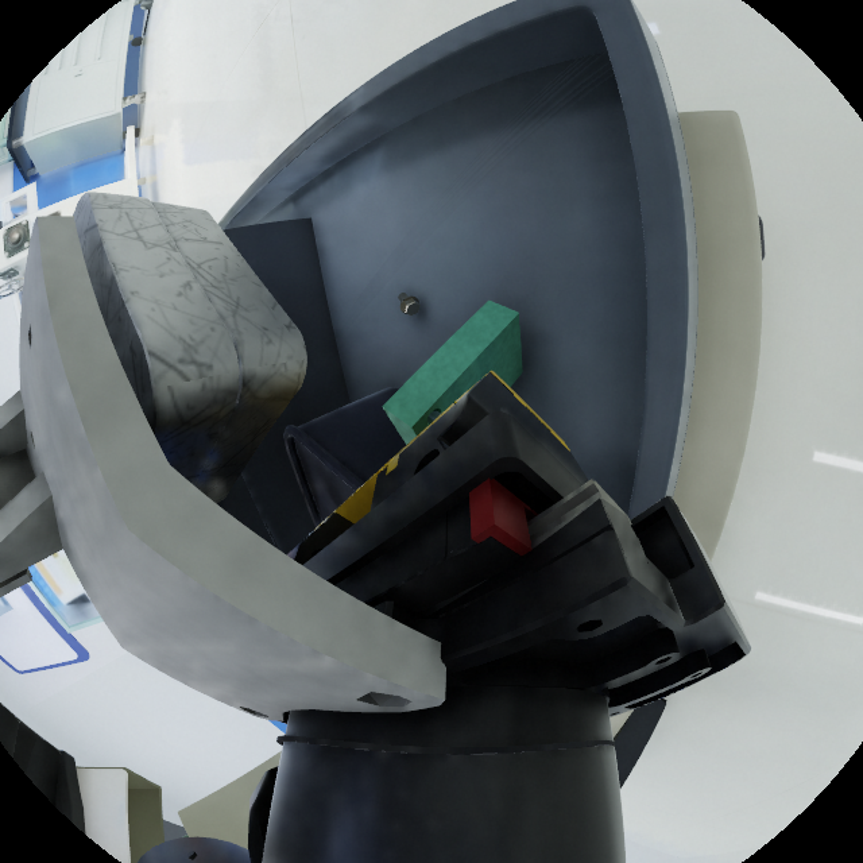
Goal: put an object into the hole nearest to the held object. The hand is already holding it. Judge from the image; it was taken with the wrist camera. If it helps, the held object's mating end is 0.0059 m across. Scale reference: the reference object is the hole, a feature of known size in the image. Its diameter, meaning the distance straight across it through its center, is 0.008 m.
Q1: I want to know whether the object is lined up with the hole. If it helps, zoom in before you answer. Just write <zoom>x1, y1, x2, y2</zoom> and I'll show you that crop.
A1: <zoom>370, 370, 510, 510</zoom>
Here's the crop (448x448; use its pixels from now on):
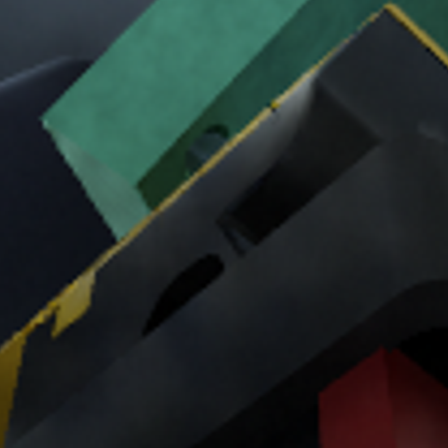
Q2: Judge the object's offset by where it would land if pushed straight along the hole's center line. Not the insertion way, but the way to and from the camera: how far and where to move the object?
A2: 1.8 mm farther from the camera
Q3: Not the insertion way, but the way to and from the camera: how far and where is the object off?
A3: 1.8 mm too close to the camera
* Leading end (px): (204, 154)
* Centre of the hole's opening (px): (207, 152)
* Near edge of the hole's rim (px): (193, 143)
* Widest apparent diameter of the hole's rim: 65 px
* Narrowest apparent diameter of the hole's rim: 32 px
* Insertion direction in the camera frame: [-0.72, -0.50, 0.48]
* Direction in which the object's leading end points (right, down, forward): [-0.63, -0.46, 0.63]
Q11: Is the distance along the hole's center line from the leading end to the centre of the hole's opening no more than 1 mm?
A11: Yes
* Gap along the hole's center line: 0.7 mm
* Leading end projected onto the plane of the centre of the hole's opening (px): (199, 151)
